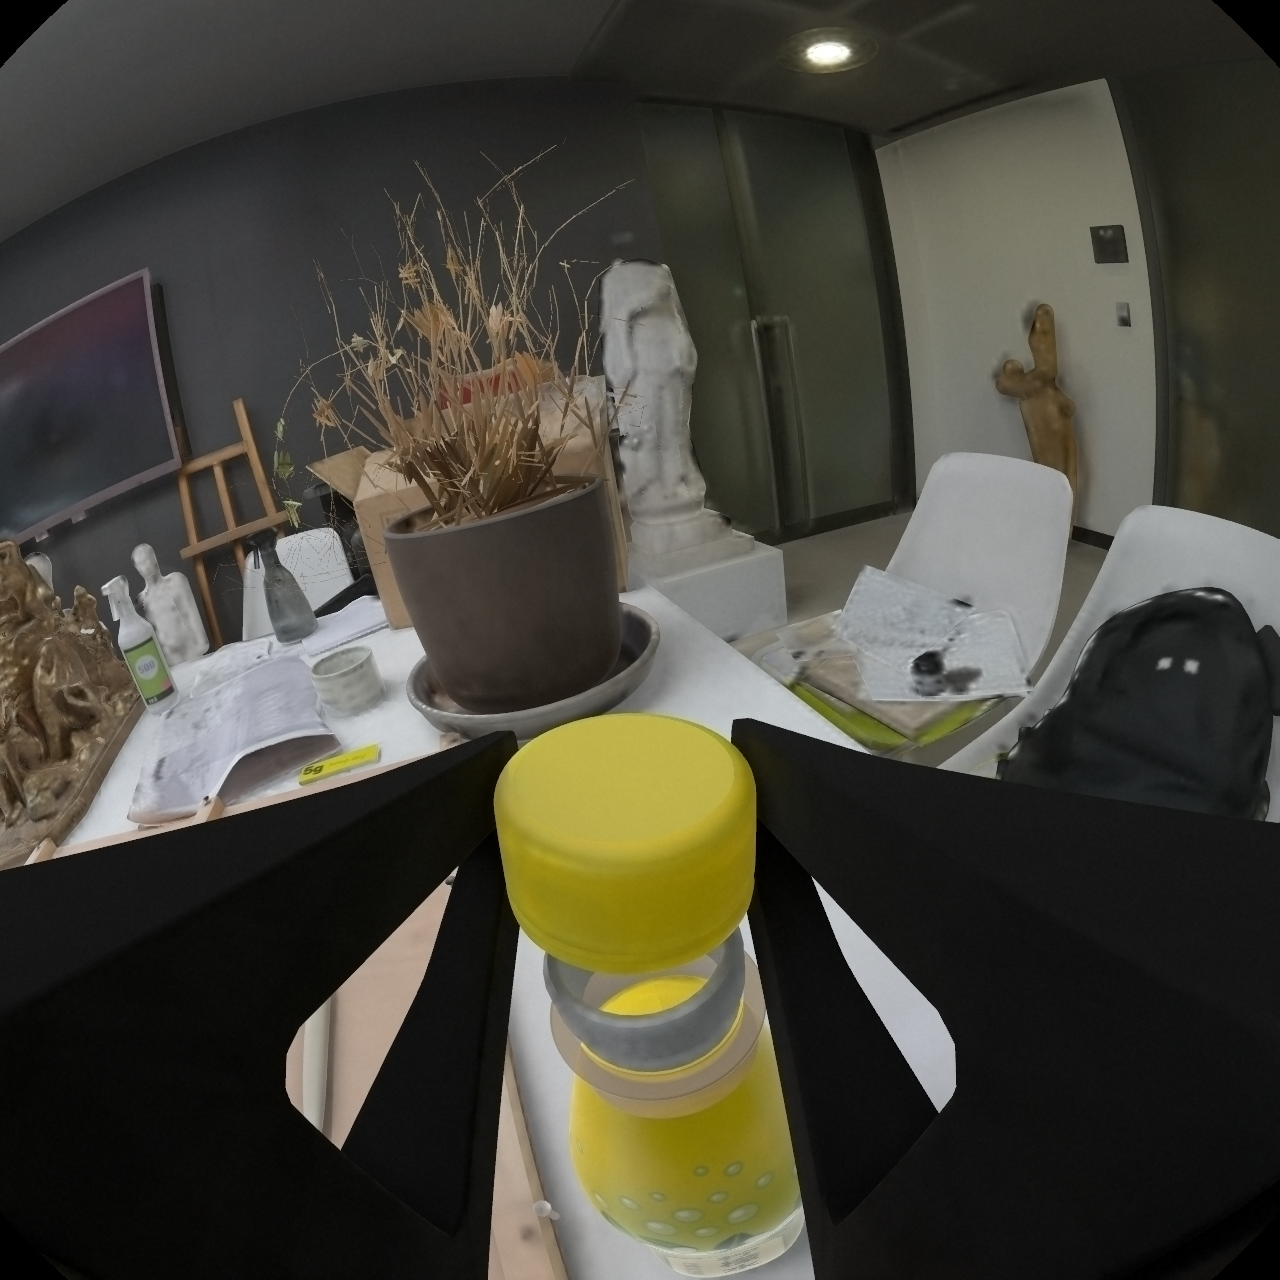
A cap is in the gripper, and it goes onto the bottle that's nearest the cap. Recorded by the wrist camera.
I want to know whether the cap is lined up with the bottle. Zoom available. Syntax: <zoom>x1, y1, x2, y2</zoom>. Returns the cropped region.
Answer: <zoom>400, 720, 790, 1110</zoom>
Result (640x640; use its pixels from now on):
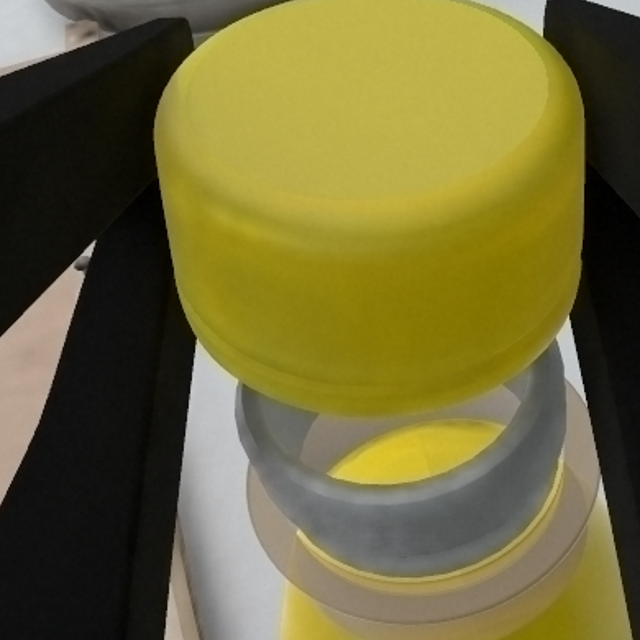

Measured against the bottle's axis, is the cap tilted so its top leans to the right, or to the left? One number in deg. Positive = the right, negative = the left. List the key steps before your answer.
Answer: Lower end at (379, 266)
10 mm back along its center line: (372, 170)
If it were straight, that would be at (356, 175)
The difference has a component of 16.9 px to the right
At about 13.86 px/mm, that's 16.9 / 13.86 = 1.2 mm
Its top leans asin(1.2 / 10) = 7° that way, so its lower end points to the left
Final answer: 7

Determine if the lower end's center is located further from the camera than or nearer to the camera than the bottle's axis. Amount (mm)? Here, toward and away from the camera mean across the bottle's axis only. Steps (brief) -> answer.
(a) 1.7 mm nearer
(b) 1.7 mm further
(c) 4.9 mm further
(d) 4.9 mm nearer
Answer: Lower end at (379, 266), bottle at (393, 370)
Gap along the axis ≈ 7.3 mm
Pushed straight on, it lands at (393, 322)
Its miss has a component of 46.0 px further from the camera
Scale that way ≈ 9.33 px/mm
Offset = 46.0 / 9.33 = 4.9 mm
Final answer: c

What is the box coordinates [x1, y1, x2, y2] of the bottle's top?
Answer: [236, 255, 554, 506]

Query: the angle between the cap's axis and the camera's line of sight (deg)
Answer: 45°
